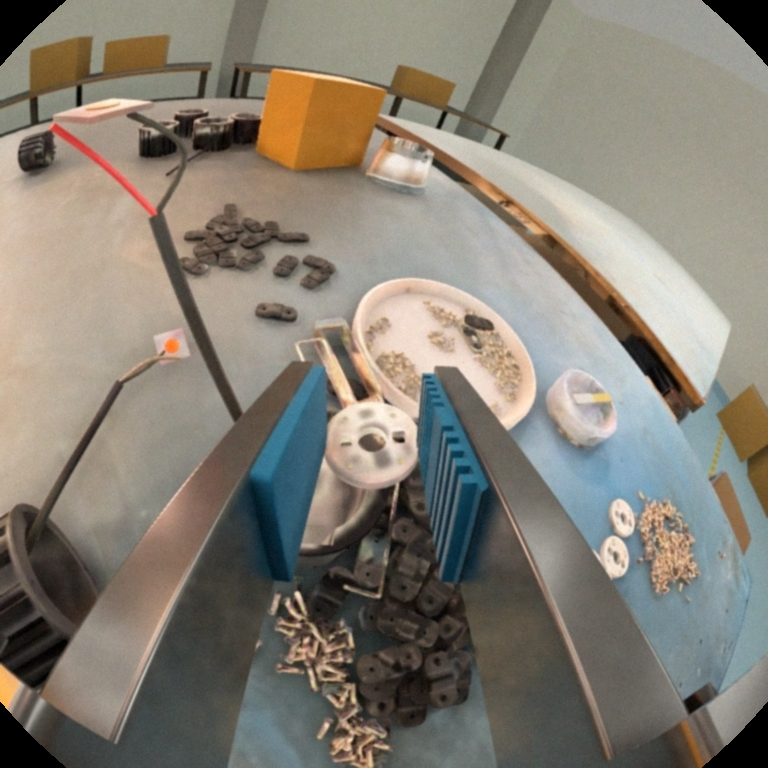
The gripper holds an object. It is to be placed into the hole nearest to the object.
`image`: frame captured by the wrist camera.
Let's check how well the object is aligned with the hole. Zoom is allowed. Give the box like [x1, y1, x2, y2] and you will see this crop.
[170, 310, 550, 690]
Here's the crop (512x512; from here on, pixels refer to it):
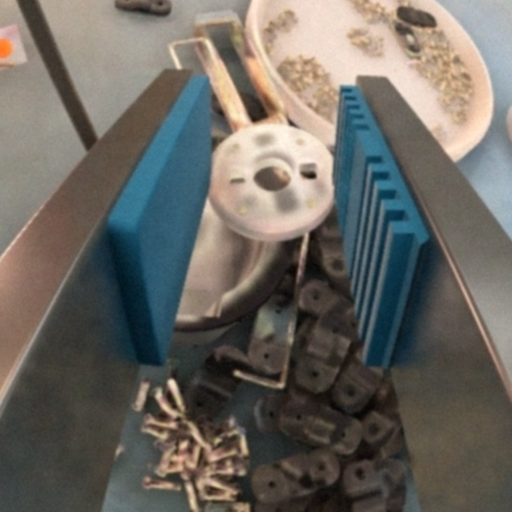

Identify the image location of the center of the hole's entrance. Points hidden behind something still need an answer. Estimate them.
[185, 216]

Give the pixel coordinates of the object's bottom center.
[272, 182]

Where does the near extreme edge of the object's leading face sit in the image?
[249, 237]

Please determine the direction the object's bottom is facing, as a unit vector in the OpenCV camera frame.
[-0.04, 0.68, 0.74]

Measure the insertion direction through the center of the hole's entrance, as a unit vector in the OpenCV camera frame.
[-0.30, 0.59, 0.75]

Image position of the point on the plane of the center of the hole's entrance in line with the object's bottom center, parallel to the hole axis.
[251, 214]

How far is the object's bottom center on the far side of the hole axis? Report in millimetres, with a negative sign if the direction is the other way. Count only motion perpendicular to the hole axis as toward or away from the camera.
7.5

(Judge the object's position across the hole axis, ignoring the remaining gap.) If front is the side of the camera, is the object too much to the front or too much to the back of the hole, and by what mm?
Too much to the back, 7.5 mm.

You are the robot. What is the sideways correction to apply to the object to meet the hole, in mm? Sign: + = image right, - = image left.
-13.1 mm

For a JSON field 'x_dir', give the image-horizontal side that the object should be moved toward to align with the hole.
left

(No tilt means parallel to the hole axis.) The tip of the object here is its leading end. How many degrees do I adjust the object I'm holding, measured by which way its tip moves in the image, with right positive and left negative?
-16.0°
